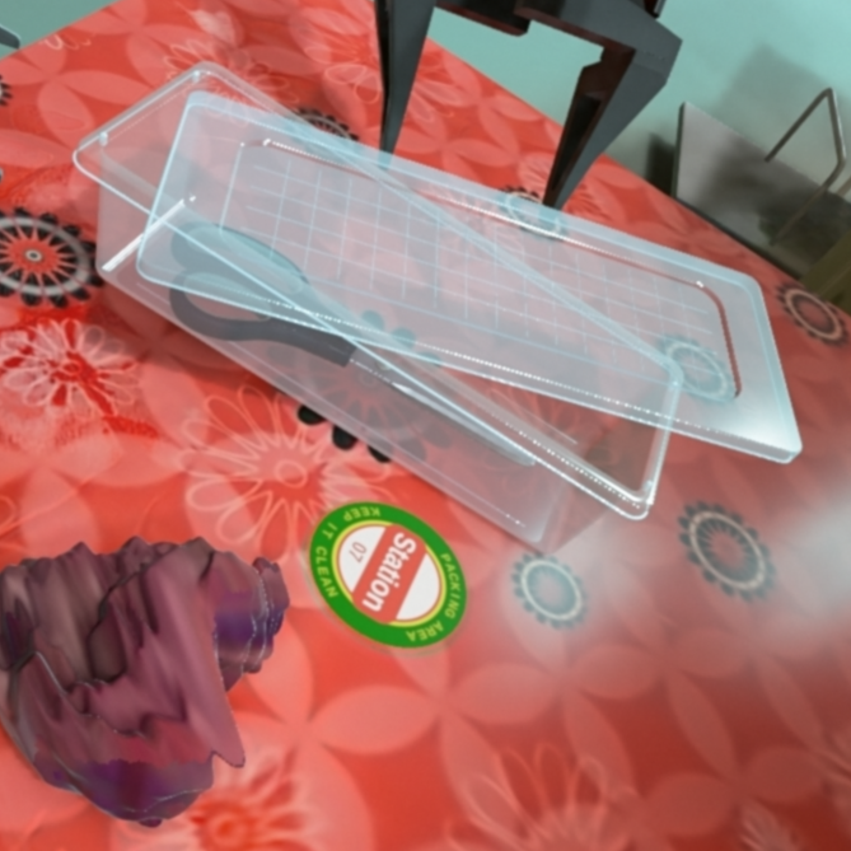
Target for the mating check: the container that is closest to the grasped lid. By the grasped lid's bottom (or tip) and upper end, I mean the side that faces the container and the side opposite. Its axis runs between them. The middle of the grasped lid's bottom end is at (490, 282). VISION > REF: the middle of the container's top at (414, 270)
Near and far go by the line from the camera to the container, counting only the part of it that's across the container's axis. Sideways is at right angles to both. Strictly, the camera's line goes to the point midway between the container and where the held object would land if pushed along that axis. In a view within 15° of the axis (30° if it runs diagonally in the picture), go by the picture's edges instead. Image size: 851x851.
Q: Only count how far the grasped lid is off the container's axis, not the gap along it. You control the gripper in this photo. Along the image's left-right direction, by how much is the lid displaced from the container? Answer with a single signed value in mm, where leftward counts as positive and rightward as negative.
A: -32 mm
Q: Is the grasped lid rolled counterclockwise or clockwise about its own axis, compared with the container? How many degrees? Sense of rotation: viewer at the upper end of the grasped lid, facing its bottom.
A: 20° counterclockwise
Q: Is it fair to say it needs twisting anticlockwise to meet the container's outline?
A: No
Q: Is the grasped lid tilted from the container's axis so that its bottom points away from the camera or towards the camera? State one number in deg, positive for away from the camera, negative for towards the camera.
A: 4
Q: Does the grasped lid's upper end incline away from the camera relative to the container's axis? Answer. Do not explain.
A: No
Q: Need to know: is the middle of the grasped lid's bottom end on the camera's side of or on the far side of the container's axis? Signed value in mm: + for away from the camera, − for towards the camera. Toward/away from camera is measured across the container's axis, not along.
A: 0
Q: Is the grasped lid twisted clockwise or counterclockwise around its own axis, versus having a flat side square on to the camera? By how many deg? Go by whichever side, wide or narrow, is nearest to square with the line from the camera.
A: 19° counterclockwise
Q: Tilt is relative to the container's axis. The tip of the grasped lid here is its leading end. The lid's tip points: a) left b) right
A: b
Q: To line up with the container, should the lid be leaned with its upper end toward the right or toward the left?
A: Its upper end should be leaned toward the right.
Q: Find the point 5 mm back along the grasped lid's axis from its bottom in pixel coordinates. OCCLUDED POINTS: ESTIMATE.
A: (495, 273)
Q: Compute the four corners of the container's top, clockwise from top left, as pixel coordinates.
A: (67, 145), (206, 55), (687, 368), (651, 516)
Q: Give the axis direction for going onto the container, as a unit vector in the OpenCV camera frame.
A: [-0.37, 0.51, 0.78]
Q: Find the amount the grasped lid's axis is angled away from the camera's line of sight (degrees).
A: 55
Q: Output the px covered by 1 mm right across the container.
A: 2.2
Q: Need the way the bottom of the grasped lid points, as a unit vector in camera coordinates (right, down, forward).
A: [-0.29, 0.49, 0.82]
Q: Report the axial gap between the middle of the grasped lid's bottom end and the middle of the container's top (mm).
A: 15
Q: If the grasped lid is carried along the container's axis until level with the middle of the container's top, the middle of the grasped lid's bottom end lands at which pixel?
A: (474, 308)
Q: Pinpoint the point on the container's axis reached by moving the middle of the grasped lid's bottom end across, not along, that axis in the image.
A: (428, 243)
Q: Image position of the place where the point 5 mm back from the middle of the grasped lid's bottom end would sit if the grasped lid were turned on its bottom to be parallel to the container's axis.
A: (496, 273)
